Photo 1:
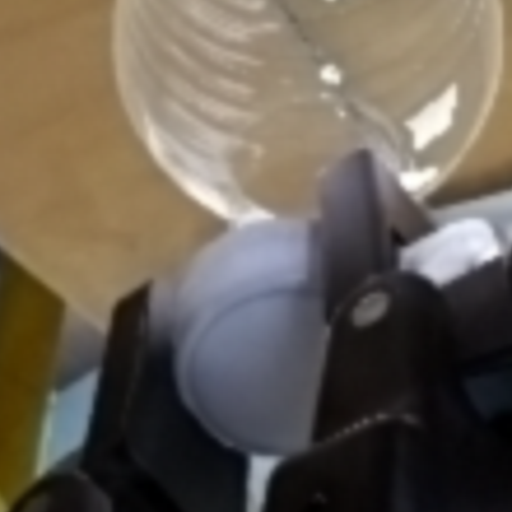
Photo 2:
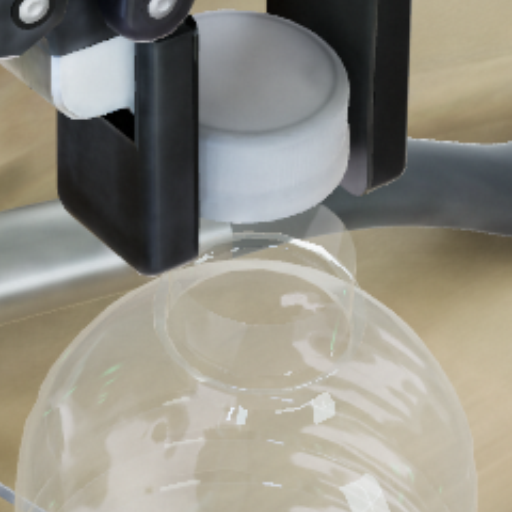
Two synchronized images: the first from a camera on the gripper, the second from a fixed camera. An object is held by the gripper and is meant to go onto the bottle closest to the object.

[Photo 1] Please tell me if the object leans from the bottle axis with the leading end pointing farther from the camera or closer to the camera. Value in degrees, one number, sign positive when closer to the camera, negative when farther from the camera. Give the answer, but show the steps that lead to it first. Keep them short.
Leading end at (286, 315)
10 mm back along its center line: (289, 365)
If it were straight, that would be at (287, 373)
The difference has a component of 7.5 px closer to the camera
At about 6.22 px/mm, that's 7.5 / 6.22 = 1.2 mm
Its back end leans asin(1.2 / 10) = 7° that way, so its leading end points farther from the camera
So: -7
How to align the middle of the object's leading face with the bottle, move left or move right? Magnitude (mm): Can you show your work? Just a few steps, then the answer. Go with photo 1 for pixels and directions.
Leading end at (286, 315), bottle at (314, 181)
Gap along the axis ≈ 28.3 mm
Pushed straight on, it lands at (284, 178)
Its miss has a component of 30.3 px left
Scale that way ≈ 7.21 px/mm
Offset = 30.3 / 7.21 = 4.2 mm
So: 4.2 mm right
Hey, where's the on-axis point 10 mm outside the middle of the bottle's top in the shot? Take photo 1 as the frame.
(316, 226)
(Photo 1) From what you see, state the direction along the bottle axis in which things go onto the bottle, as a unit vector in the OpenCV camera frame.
[0.01, -0.61, 0.80]
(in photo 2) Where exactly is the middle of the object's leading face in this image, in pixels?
(234, 149)
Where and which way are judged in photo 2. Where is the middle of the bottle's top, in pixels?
(259, 305)
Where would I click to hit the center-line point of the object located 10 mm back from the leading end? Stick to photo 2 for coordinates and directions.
(239, 87)
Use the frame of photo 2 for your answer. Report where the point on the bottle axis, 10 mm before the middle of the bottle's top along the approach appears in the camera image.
(262, 253)
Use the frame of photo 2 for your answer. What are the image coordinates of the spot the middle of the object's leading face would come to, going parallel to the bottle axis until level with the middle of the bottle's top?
(226, 301)
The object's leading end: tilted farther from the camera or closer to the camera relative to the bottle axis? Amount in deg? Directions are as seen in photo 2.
7° closer
